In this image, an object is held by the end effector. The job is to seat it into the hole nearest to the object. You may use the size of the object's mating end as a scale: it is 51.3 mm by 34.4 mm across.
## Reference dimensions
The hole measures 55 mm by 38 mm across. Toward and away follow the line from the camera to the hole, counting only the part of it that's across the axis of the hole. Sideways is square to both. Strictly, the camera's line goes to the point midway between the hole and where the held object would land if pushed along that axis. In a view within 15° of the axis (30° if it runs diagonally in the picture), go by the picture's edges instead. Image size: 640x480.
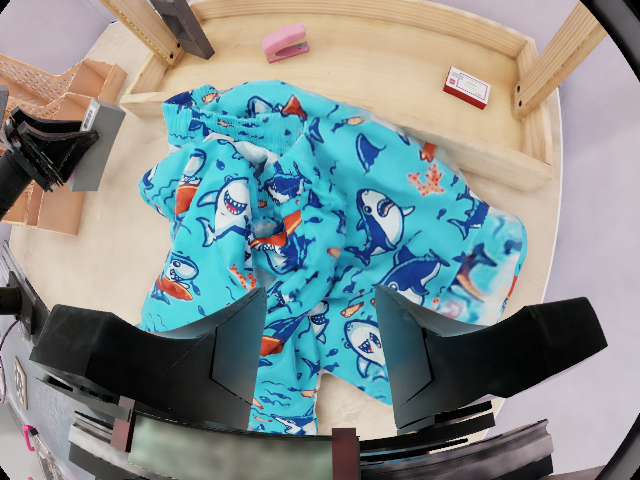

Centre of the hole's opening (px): x=176, y=27
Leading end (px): x=109, y=105
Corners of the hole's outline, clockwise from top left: x=161, y=13, x=176, y=16, x=191, y=41, x=177, y=36
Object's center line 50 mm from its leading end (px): x=95, y=137
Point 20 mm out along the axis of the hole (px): x=167, y=36
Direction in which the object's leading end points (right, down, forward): [0.56, -0.80, -0.21]
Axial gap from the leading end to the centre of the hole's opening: 143.6 mm
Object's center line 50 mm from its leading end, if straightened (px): x=89, y=136
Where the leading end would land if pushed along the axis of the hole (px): x=175, y=27
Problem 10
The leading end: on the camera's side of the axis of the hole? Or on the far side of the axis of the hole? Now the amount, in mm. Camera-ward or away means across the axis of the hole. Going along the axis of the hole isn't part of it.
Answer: Unclear from this view: somewhere between 1.0 mm to the far side and 20.0 mm to the far side. I'd look again from closer, or from another side.
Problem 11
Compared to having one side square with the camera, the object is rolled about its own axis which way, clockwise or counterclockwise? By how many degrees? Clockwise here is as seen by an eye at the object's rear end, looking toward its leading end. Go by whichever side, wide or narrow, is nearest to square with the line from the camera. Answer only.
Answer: Clockwise, 33 degrees
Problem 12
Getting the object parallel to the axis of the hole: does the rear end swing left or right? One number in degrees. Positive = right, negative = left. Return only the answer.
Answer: -11
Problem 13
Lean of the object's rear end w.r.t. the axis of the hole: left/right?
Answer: Right
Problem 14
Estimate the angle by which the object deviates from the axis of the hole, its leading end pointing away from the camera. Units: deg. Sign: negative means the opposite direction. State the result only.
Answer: -9
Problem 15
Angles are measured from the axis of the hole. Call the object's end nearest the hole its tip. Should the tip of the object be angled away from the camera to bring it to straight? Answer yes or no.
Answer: yes
